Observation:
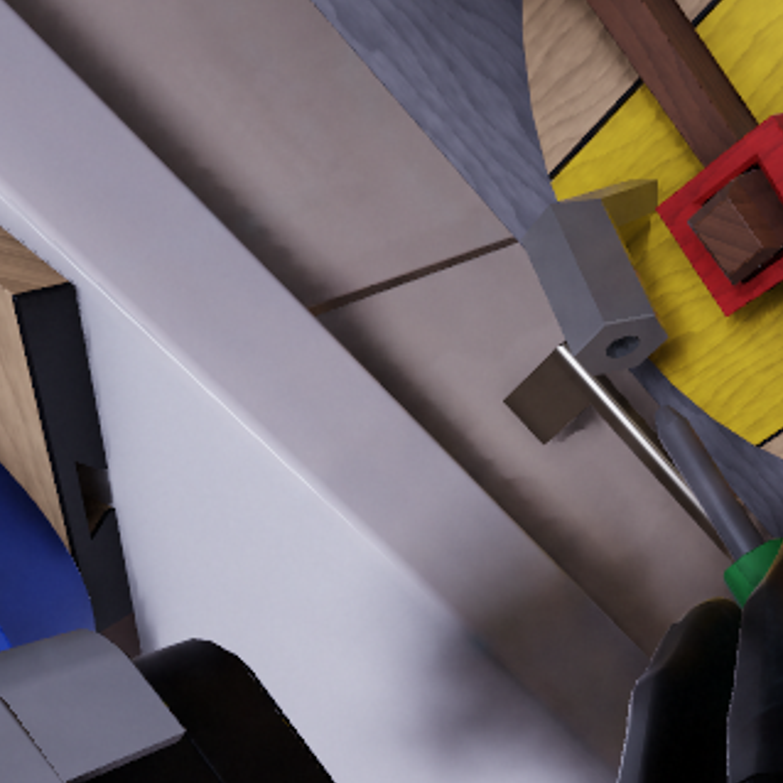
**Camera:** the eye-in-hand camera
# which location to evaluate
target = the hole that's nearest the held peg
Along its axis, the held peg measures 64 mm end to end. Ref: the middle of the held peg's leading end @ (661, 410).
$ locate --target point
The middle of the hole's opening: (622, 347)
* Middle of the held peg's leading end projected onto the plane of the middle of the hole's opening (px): (630, 343)
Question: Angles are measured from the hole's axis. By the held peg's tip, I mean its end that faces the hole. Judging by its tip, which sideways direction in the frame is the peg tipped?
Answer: Left
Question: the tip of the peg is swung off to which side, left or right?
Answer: left
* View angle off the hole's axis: 61.8°
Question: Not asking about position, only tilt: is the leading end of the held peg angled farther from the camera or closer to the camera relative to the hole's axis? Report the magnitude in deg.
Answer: 1.6° farther
